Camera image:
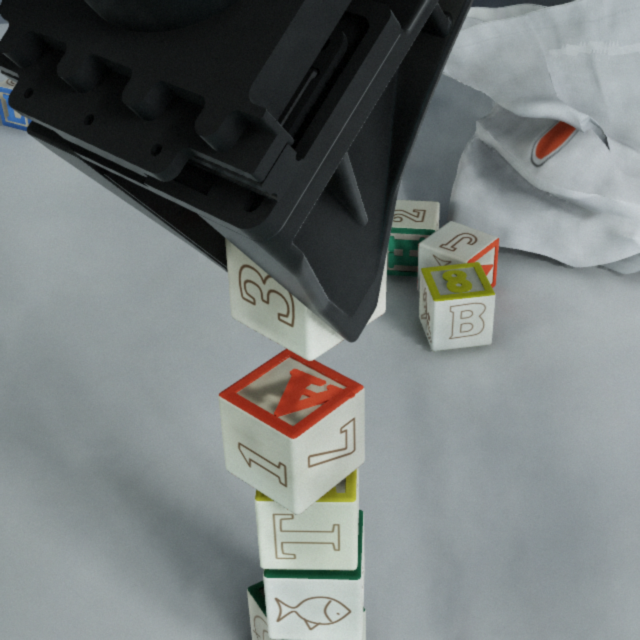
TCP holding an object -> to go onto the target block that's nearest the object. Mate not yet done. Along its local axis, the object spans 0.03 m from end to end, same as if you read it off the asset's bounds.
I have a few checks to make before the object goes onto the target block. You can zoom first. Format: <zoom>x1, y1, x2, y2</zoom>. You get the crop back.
<zoom>160, 170, 500, 510</zoom>
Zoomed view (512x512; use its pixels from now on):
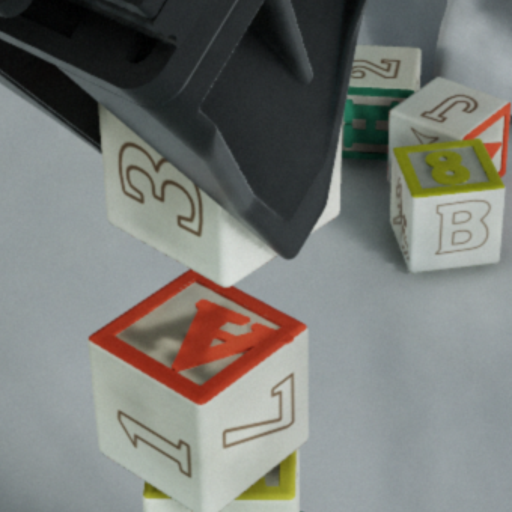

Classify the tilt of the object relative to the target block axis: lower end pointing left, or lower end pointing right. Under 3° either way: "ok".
ok

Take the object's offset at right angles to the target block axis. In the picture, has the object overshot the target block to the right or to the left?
It has overshot to the right.

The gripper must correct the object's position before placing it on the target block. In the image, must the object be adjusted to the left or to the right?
To the left

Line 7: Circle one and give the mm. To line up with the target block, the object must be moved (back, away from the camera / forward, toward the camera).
Back, away from the camera, 1.8 mm

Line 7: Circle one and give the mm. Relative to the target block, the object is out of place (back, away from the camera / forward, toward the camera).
Forward, toward the camera, 1.8 mm

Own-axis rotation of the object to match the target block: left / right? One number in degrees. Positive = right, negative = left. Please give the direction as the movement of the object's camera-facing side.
1

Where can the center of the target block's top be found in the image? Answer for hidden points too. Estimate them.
(198, 330)

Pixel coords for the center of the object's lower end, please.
(223, 219)

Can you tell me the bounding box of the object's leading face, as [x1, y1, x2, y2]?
[104, 155, 343, 293]

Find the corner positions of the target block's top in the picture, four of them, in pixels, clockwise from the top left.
(83, 335), (195, 262), (312, 324), (201, 406)

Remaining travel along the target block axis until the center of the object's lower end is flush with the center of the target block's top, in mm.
26.3 mm

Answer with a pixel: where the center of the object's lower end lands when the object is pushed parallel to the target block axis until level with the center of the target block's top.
(228, 334)
